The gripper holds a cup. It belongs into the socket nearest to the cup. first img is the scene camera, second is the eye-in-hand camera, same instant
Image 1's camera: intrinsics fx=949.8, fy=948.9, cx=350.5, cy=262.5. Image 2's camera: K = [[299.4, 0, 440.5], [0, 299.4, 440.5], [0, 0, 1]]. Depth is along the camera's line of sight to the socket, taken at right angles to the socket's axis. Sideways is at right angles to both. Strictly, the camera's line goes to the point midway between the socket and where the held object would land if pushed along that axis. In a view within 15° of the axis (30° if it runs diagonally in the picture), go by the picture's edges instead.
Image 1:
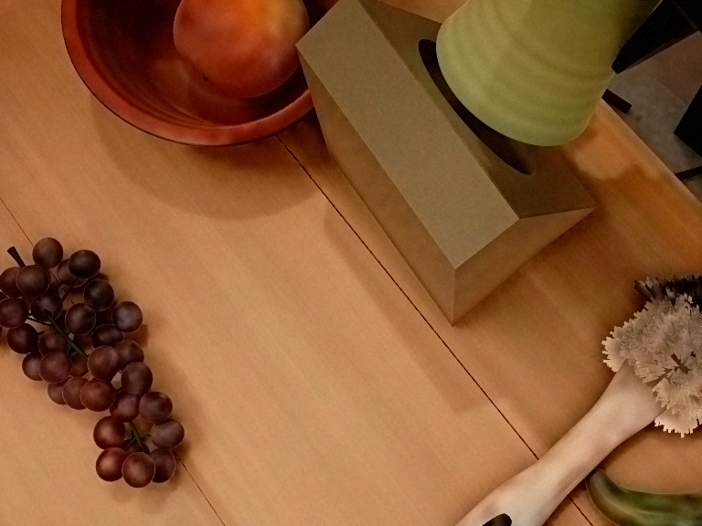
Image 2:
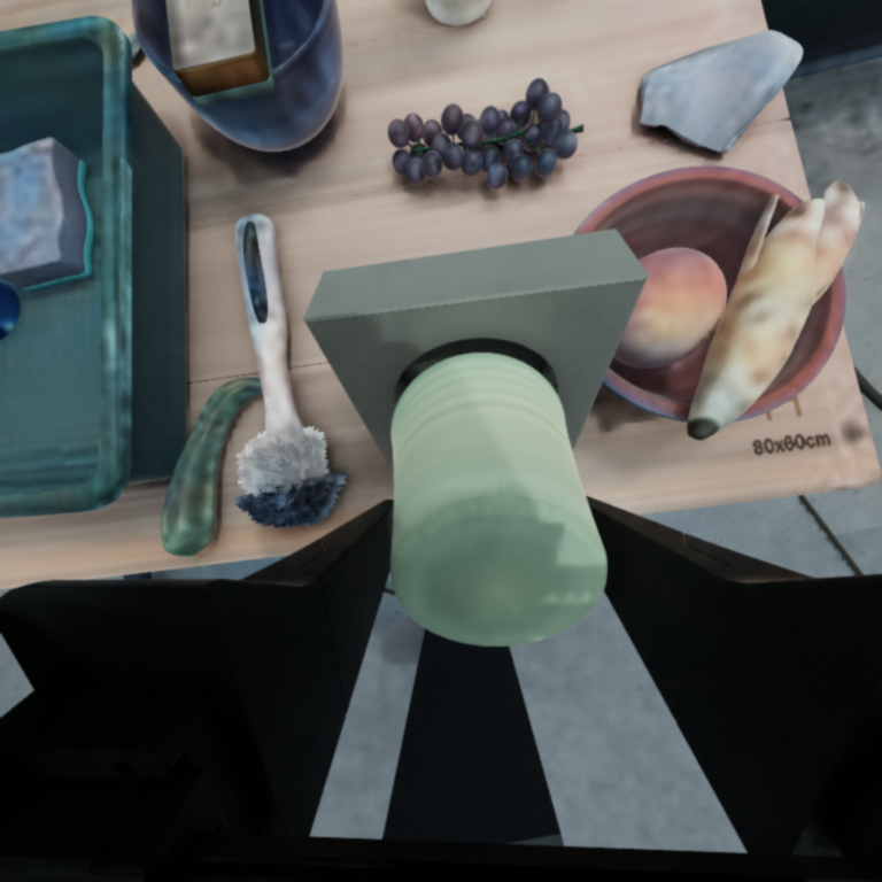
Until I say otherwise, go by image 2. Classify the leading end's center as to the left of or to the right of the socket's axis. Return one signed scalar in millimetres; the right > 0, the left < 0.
0.0
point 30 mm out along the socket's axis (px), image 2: (477, 455)
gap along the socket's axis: 21.4 mm
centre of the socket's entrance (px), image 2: (474, 404)
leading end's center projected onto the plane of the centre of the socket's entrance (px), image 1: (478, 106)
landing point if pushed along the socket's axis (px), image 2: (474, 404)
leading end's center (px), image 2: (476, 439)
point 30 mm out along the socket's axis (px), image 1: (529, 62)
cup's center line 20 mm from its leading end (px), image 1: (538, 45)
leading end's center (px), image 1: (514, 75)

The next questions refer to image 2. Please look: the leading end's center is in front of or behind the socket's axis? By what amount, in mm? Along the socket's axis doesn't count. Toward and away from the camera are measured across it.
0.5 mm in front

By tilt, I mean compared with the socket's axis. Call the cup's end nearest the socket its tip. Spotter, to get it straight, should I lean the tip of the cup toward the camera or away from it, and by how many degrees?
Toward the camera, 28°
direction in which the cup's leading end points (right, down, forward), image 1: [-0.38, 0.50, 0.78]
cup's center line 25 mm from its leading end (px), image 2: (480, 468)
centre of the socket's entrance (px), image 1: (479, 106)

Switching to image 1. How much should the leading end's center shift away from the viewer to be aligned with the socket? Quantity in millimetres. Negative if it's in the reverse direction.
+0.5

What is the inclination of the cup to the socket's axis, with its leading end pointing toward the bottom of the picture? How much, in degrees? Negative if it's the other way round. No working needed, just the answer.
+9

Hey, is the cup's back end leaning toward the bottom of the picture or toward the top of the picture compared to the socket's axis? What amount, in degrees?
9 deg up
